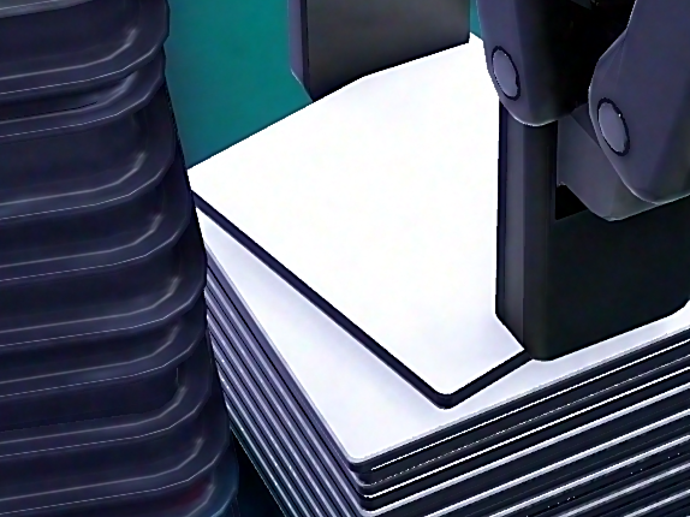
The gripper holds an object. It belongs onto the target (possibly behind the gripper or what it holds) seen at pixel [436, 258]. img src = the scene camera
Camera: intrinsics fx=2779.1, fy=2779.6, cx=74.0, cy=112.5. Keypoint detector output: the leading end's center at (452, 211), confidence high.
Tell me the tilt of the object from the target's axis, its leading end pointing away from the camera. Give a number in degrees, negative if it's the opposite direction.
-1
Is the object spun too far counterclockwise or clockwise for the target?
Counterclockwise
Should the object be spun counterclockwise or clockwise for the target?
Clockwise
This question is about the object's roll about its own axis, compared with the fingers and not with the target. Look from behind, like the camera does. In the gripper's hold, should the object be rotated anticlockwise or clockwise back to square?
It should be rotated clockwise by 13 degrees.
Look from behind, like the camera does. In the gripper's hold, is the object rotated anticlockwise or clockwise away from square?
It's rotated anticlockwise by 13 degrees.
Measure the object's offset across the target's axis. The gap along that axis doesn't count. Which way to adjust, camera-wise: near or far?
Near.
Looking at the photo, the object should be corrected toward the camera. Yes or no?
Yes
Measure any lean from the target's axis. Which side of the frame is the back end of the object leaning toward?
Right
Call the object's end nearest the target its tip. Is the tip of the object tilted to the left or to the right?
The tip is tilted to the left.
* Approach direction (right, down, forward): [0.15, 0.76, 0.64]
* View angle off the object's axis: 48 degrees
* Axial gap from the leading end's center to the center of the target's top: 0.4 cm
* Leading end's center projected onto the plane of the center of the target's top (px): (454, 238)
